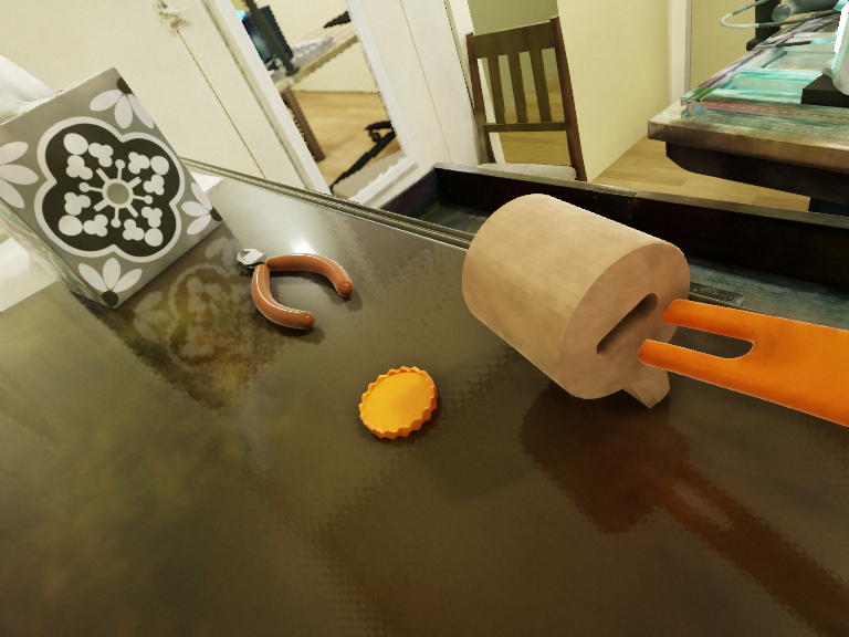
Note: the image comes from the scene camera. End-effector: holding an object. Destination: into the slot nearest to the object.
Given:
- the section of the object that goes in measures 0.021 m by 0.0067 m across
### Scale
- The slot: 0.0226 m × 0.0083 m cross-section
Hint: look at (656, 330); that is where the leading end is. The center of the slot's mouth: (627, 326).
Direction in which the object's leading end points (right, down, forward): [-0.48, -0.19, 0.86]
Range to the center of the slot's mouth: 14.2 cm
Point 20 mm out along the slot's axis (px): (693, 365)
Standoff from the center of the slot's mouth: 0.4 cm
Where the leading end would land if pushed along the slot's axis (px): (645, 324)
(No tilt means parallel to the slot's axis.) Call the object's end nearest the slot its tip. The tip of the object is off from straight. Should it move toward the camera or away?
toward
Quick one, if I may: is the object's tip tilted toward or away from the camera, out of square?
Away
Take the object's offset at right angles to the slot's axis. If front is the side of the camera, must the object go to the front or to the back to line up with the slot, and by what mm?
To the front, 7 mm.
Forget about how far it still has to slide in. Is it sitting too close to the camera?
No
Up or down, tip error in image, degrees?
Down 14°
